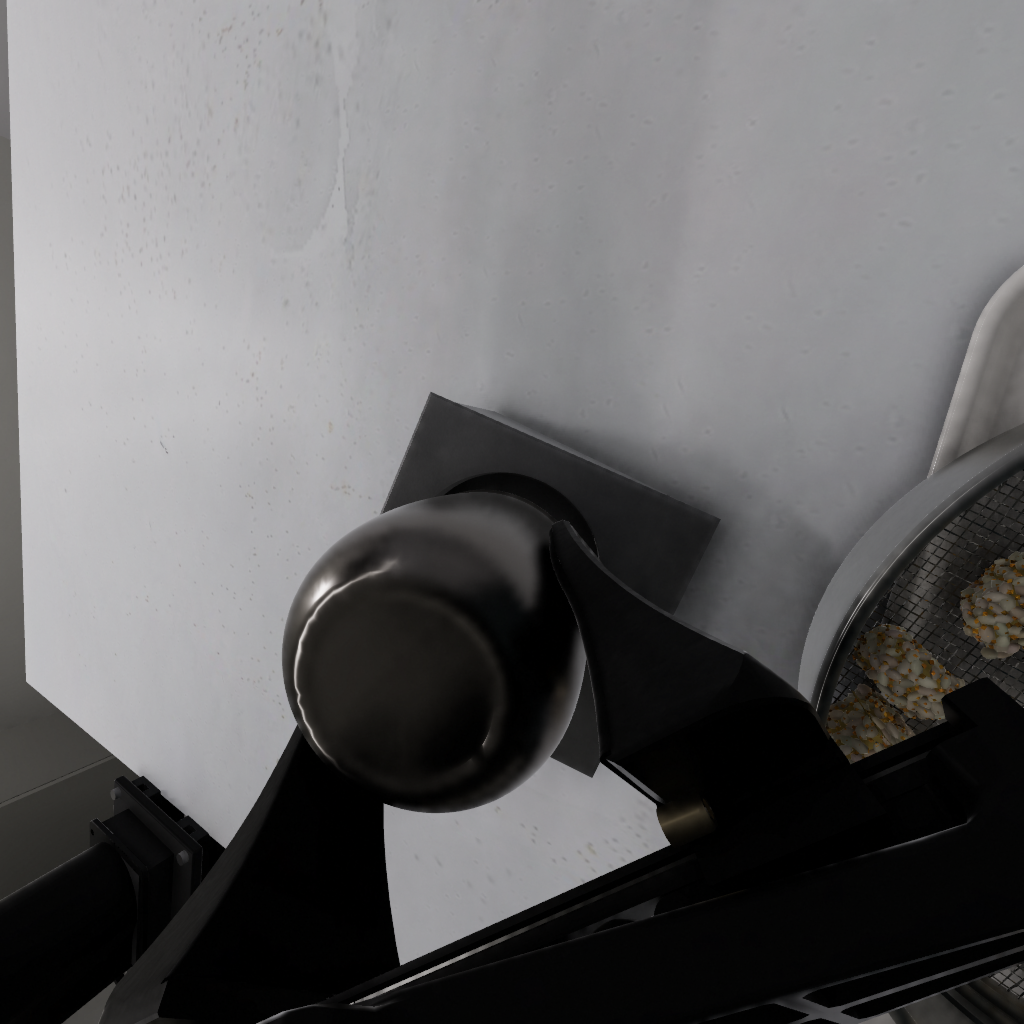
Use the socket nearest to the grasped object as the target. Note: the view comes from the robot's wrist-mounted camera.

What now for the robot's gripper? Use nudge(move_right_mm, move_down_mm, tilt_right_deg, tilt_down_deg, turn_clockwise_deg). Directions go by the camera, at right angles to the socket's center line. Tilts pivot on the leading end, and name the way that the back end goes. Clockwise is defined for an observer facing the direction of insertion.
nudge(3.4, -4.0, 4, -5, 0)
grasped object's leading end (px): (487,586)
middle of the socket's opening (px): (499,572)
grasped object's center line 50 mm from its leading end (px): (439,646)
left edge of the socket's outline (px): (402,570)
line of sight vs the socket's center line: 14 degrees
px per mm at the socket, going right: 2.7
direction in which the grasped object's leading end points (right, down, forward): [0.19, -0.15, 0.97]
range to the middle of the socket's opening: 17.6 cm
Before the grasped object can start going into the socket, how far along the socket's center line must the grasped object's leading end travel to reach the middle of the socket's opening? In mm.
Hard to tell when looking along the axis: about 0 to 9 mm. A side view would settle it.
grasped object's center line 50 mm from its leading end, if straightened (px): (453,630)
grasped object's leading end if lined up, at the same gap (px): (496,575)
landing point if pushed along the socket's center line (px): (490,583)
